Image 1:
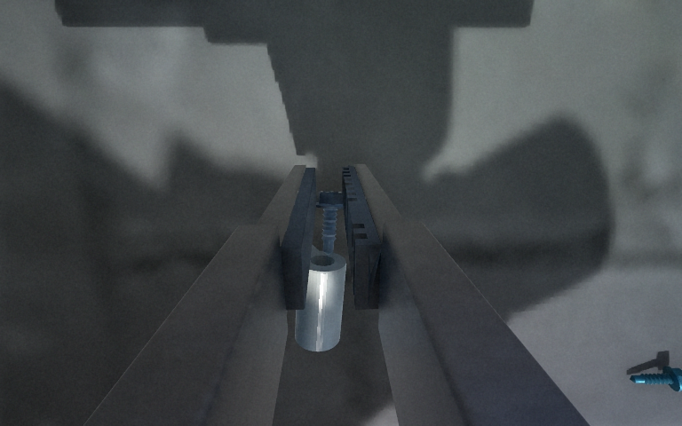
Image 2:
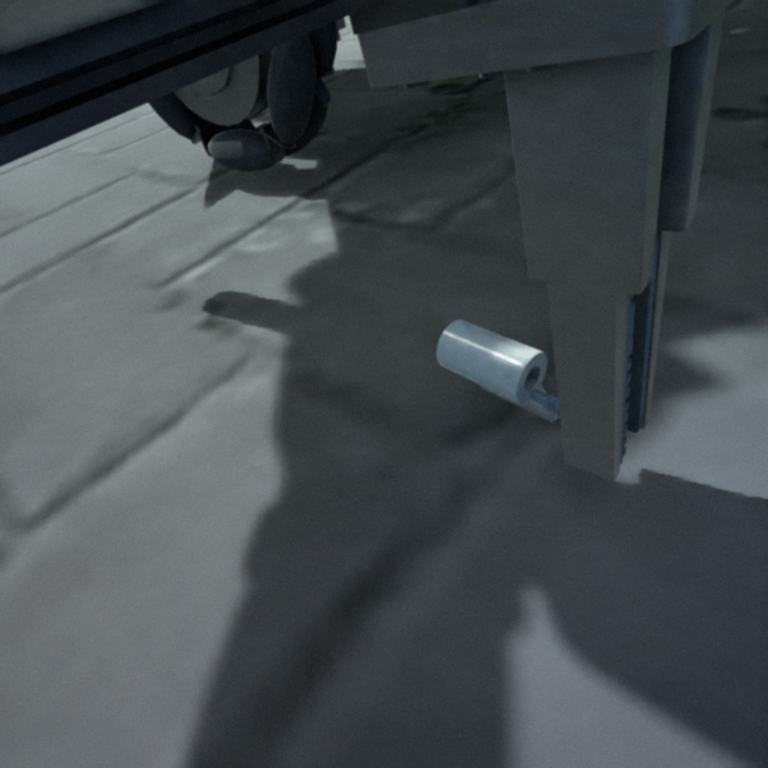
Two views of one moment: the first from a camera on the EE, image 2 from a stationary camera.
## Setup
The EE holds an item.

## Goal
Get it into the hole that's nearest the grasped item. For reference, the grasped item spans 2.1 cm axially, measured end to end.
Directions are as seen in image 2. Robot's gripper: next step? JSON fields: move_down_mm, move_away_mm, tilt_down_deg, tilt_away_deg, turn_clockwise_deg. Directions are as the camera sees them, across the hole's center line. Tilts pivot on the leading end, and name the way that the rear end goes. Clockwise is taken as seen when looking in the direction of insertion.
{"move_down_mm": -3.7, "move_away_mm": -1.8, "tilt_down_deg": -5, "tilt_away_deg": -7, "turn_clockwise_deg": 0}
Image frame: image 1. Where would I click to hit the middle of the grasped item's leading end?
x=327, y=255
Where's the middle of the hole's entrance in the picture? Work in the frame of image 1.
x=322, y=260
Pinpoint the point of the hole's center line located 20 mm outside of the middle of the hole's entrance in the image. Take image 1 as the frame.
x=326, y=198
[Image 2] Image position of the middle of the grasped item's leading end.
x=528, y=391
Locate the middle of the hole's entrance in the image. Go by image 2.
x=532, y=378
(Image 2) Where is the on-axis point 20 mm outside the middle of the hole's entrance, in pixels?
x=602, y=408
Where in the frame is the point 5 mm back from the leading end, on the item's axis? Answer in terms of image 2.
x=544, y=400
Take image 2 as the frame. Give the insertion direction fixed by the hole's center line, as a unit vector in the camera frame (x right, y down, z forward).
[-0.70, -0.39, 0.60]
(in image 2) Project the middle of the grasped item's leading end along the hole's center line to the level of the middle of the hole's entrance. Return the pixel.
x=528, y=391
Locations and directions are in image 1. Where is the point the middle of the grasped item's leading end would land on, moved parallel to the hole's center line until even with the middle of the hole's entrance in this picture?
x=327, y=255
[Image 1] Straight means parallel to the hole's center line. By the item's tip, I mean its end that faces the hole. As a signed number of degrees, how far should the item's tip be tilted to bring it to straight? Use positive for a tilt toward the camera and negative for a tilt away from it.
-9°
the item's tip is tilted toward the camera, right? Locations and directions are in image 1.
yes
